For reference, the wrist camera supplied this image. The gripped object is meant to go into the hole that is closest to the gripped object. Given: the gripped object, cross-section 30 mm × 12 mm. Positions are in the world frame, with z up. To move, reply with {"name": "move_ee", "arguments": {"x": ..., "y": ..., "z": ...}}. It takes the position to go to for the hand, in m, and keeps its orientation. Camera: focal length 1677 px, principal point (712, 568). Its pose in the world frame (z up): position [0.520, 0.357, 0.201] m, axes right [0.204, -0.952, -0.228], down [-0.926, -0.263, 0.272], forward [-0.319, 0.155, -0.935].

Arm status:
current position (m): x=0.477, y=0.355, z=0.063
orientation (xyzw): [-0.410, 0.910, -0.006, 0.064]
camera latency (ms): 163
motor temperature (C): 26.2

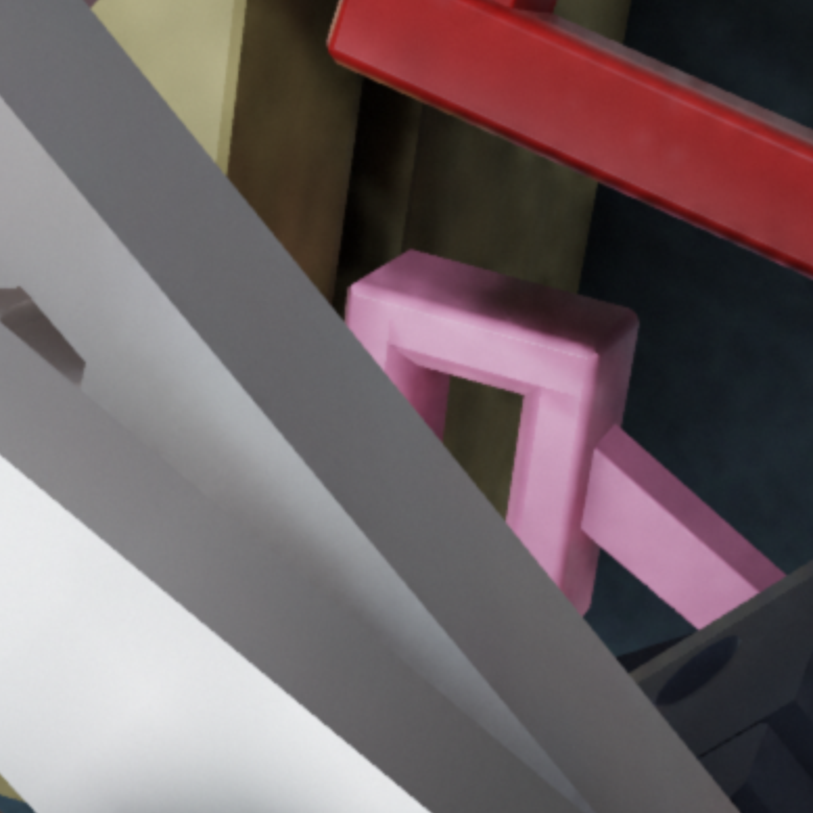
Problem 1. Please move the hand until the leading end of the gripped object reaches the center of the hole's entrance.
{"name": "move_ee", "arguments": {"x": 0.492, "y": 0.357, "z": 0.062}}

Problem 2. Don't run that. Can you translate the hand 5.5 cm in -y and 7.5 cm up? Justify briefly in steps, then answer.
Now at x=0.477, y=0.355, z=0.063
Move by x=0.000, y=-0.055, z=0.075
x: 0.477 + 0.000 = 0.477
y: 0.355 - 0.055 = 0.300
z: 0.063 + 0.075 = 0.138
=> {"name": "move_ee", "arguments": {"x": 0.477, "y": 0.300, "z": 0.138}}
